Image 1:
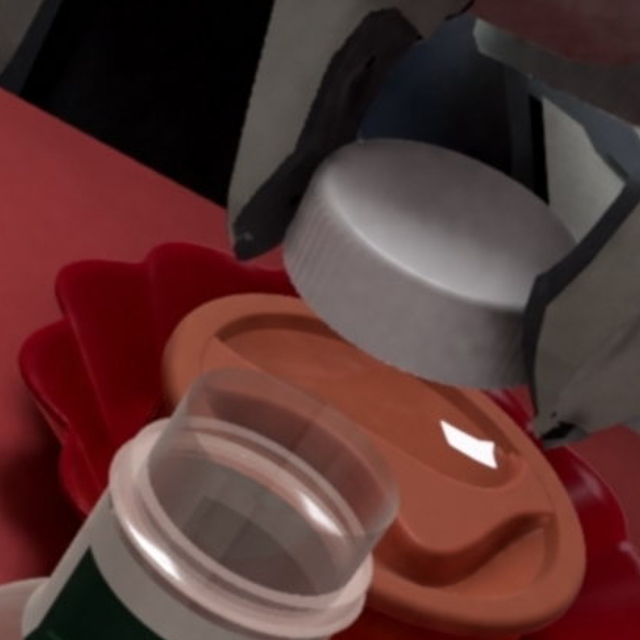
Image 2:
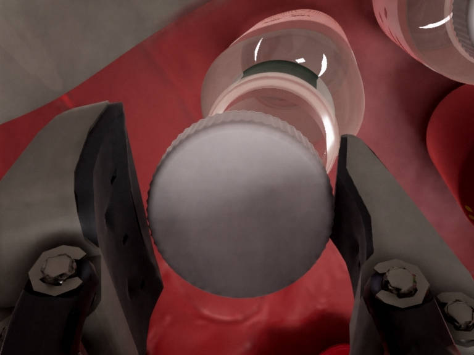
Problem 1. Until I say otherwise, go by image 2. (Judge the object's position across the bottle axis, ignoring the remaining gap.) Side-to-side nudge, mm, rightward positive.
3 mm
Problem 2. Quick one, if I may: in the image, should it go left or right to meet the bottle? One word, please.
right
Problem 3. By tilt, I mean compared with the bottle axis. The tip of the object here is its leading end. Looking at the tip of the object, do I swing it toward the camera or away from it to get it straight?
Toward
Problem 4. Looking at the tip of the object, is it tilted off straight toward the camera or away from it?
Away
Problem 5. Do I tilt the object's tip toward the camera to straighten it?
Yes.
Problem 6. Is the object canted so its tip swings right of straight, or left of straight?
Left
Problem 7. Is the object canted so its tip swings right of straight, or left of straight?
Left
